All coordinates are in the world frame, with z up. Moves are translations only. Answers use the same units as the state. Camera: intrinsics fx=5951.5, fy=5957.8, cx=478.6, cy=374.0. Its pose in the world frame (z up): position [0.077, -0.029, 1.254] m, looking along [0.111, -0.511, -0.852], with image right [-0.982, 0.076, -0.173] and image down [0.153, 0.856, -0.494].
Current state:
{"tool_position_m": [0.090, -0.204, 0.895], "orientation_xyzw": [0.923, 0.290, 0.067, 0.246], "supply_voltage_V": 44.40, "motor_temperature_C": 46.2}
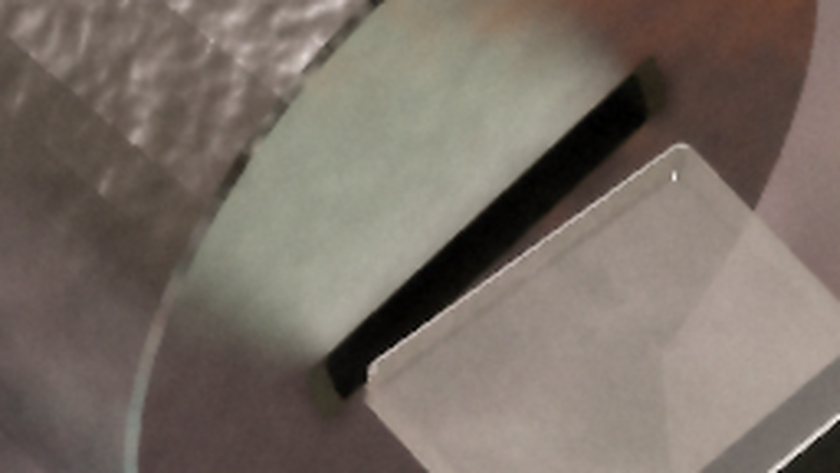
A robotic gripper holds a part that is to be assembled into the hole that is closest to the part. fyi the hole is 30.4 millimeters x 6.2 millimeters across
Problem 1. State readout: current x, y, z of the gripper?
[0.090, -0.204, 0.895]

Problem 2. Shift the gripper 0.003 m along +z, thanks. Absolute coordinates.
[0.090, -0.204, 0.898]

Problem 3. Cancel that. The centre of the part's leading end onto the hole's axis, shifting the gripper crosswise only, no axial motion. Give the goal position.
[0.090, -0.204, 0.895]
